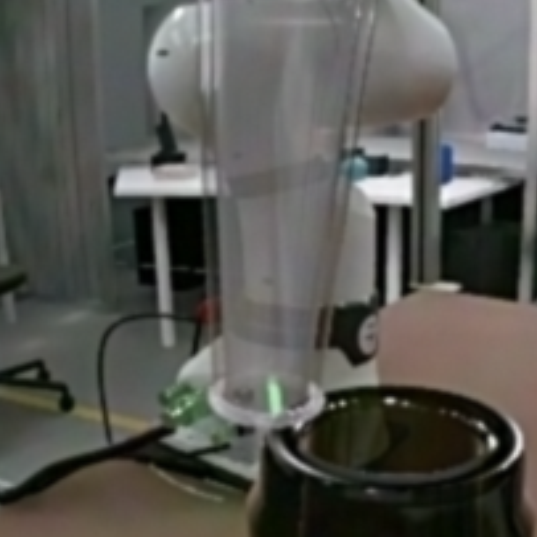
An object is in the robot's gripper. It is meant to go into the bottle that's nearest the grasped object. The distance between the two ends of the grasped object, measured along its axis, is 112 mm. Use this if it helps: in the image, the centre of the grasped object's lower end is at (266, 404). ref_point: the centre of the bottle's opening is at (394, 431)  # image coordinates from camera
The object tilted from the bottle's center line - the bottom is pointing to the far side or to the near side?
far side
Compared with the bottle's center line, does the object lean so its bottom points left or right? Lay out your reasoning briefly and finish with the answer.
Bottom at (266, 404)
30 mm back along its center line: (279, 117)
If it were straight, that would be at (255, 116)
The difference has a component of 25.0 px right
At about 10.6 px/mm, that's 25.0 / 10.6 = 2.4 mm
Its back end leans asin(2.4 / 30) = 5° that way, so its bottom points left
So: left
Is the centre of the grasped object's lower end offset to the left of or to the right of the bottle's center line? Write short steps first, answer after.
Bottom at (266, 404), bottle at (394, 431)
Gap along the axis ≈ 3.6 mm
Pushed straight in, it lands at (267, 435)
Its miss has a component of 126.6 px left
Scale that way ≈ 9.27 px/mm
Offset = 126.6 / 9.27 = 13.7 mm
So: left
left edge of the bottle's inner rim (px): (300, 432)
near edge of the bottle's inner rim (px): (401, 473)
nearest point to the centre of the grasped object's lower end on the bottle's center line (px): (394, 400)
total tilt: 5 degrees
